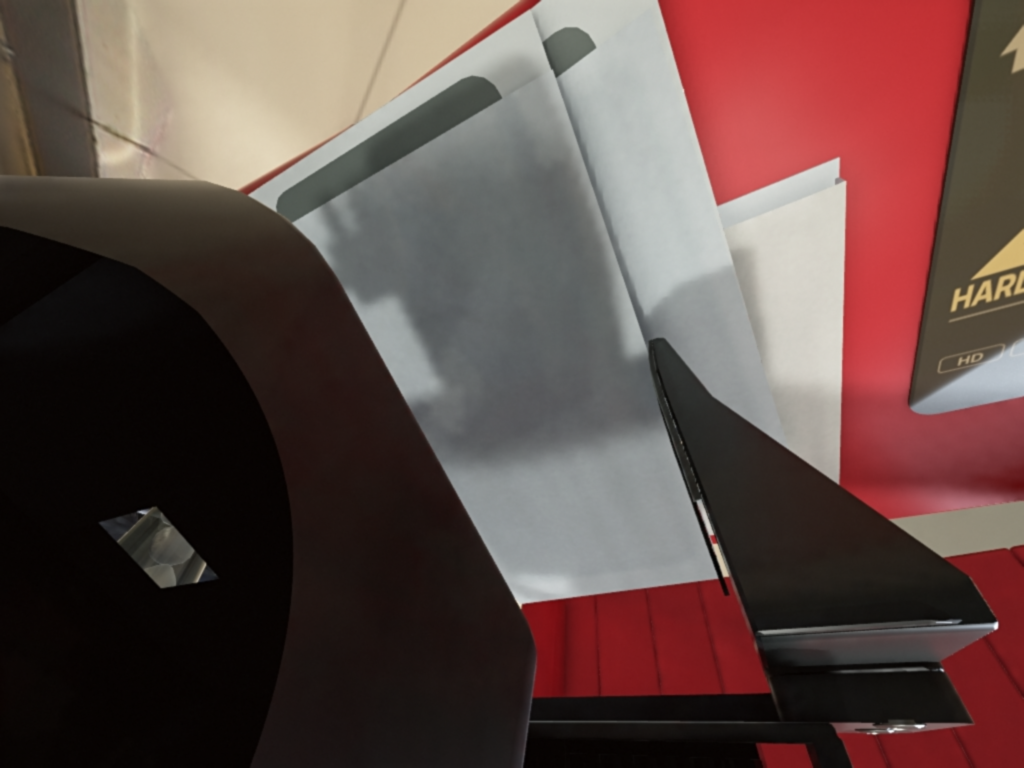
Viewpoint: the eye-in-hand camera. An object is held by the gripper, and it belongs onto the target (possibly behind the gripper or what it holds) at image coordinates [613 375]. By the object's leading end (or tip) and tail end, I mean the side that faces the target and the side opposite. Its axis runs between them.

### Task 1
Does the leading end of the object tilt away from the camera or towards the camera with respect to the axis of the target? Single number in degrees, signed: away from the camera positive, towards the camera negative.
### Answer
9

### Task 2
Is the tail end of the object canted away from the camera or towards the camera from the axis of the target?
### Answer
Towards

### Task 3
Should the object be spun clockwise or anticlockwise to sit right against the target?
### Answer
anticlockwise

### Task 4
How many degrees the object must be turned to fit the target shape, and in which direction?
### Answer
6° counterclockwise

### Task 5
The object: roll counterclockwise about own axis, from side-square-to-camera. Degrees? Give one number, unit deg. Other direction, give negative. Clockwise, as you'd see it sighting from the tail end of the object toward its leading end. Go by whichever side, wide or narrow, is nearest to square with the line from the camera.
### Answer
32

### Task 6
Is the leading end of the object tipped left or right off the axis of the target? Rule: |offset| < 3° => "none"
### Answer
none

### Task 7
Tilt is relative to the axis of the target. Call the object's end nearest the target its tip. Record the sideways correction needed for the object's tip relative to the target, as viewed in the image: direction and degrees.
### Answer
Left, 2°

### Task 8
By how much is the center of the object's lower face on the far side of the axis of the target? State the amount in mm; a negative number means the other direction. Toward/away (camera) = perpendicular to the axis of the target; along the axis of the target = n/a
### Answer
3.4

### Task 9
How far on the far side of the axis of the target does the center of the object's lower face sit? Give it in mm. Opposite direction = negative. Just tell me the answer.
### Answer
3.4
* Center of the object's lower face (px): (524, 426)
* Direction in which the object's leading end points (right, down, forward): [0.14, -0.53, 0.84]
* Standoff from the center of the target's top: 19.0 mm
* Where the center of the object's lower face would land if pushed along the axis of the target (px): (527, 386)
